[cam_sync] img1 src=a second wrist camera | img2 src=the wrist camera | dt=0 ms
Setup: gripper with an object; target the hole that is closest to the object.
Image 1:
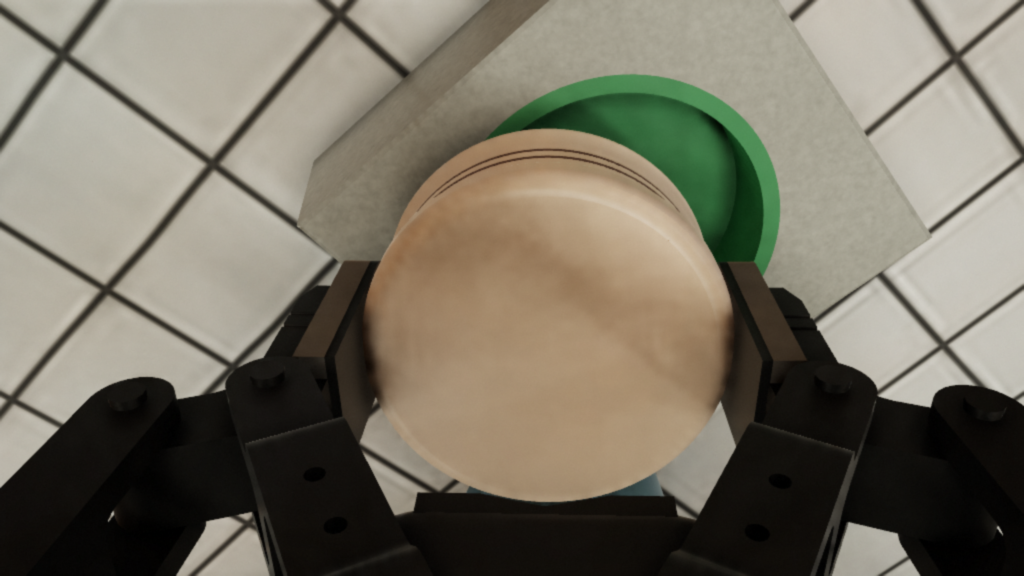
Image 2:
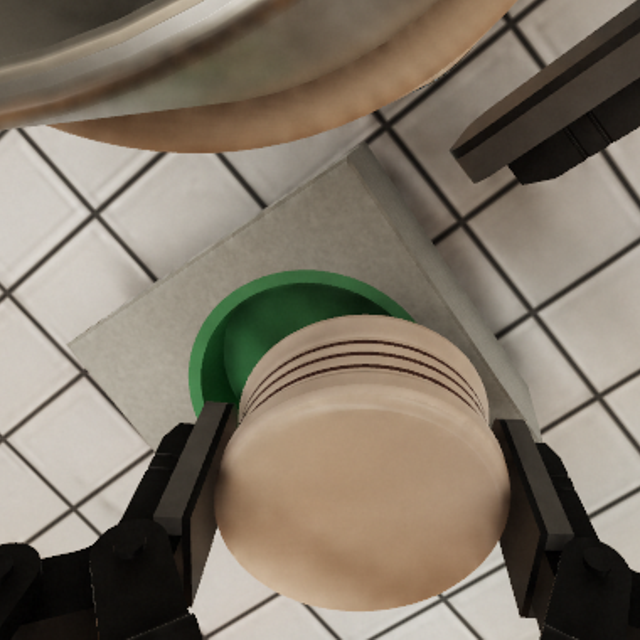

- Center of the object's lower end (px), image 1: x=547, y=284
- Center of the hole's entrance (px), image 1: x=613, y=241
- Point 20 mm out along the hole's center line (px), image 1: x=633, y=289
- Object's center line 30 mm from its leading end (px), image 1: x=546, y=356
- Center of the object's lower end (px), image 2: x=364, y=420
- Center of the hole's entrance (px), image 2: x=313, y=392
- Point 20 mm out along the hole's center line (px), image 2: x=296, y=433
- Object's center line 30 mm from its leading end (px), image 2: x=363, y=515
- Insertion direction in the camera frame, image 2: [0.08, -0.26, 0.96]
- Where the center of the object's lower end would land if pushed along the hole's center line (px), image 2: x=370, y=394
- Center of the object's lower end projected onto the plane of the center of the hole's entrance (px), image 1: x=539, y=253
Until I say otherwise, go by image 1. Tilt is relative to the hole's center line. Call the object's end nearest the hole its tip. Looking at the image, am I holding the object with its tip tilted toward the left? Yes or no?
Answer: No
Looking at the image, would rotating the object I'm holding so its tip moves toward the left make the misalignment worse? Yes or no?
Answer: No
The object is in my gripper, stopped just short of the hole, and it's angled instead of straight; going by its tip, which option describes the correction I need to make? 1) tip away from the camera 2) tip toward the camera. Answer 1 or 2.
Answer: 2
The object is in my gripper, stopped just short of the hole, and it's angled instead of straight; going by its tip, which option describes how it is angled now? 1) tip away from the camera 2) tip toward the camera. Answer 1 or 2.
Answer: 1
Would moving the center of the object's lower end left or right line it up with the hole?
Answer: Right
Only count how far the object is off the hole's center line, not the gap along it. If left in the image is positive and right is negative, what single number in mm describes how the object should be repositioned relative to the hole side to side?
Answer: -16.1 mm
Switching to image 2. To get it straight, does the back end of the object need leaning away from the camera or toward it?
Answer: Toward the camera
